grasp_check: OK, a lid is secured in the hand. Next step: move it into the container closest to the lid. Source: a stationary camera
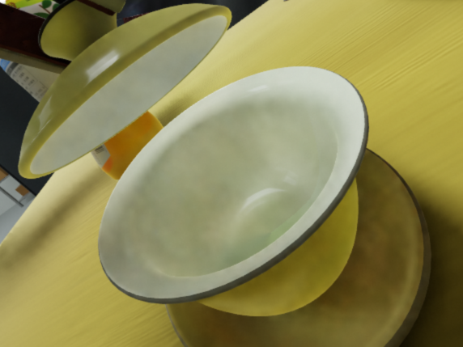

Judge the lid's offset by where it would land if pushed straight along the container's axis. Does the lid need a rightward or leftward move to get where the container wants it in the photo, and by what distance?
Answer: Rightward, 7.3 mm
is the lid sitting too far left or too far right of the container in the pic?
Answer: too far left
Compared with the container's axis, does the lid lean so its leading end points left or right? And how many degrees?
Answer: right, 1°
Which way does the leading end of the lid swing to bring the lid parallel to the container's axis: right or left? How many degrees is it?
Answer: left, 1°
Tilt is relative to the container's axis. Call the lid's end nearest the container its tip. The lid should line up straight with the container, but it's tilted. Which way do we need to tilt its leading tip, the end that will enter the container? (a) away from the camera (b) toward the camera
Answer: a
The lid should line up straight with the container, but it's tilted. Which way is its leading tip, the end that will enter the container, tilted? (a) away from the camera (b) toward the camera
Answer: b
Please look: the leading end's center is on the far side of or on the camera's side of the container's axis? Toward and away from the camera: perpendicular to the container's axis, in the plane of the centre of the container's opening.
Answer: far side
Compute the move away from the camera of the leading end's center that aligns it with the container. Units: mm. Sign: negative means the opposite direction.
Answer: -4.7
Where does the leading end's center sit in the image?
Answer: (141, 99)
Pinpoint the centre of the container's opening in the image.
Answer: (205, 146)
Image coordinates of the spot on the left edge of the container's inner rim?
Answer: (103, 228)
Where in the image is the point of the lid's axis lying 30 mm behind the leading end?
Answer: (81, 28)
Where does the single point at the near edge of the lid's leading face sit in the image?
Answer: (108, 79)
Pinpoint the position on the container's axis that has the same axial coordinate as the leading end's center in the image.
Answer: (161, 87)
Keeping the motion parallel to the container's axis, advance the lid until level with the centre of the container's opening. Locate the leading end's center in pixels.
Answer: (185, 154)
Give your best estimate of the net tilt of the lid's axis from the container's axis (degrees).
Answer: 19°
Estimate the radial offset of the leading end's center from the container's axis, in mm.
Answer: 8.7 mm
